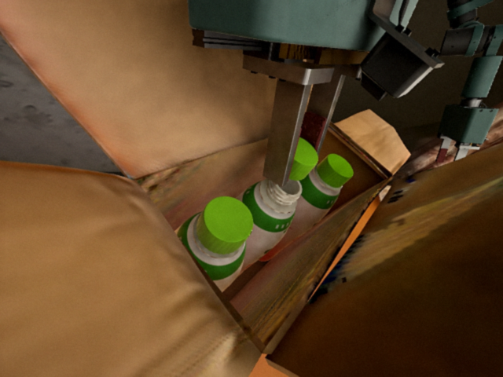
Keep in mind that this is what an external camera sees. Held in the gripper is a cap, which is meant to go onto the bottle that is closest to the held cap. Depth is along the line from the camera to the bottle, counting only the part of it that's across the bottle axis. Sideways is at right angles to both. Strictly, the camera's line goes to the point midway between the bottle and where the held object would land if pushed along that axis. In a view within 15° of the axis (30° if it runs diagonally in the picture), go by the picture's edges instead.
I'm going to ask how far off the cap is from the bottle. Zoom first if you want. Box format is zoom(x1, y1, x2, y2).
zoom(230, 120, 330, 220)
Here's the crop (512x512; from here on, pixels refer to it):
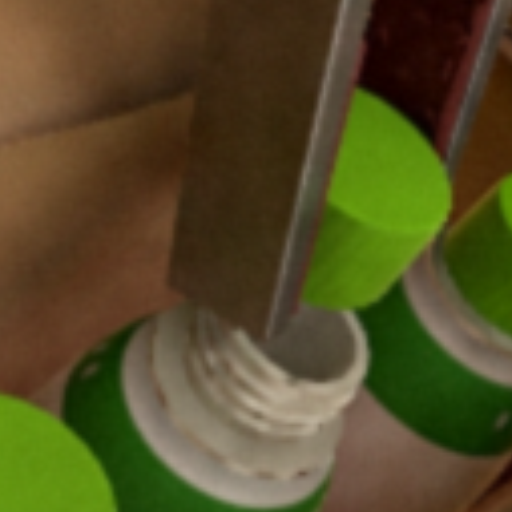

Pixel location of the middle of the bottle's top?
(297, 325)

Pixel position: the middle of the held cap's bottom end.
(300, 226)

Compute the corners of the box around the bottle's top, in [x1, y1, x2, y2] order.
[224, 261, 368, 394]

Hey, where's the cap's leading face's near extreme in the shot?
(256, 276)

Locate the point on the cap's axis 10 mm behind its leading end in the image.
(336, 179)

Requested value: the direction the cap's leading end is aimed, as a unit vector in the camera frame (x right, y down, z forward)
[-0.39, 0.58, 0.72]

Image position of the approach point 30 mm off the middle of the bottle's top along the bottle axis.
(414, 190)

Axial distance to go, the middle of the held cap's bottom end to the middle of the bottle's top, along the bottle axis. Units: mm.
9.9 mm

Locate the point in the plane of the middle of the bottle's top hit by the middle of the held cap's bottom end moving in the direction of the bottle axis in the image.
(267, 267)

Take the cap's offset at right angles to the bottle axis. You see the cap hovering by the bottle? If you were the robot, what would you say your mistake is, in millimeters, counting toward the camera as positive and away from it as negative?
-6.3 mm

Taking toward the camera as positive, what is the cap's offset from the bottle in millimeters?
-6.3 mm
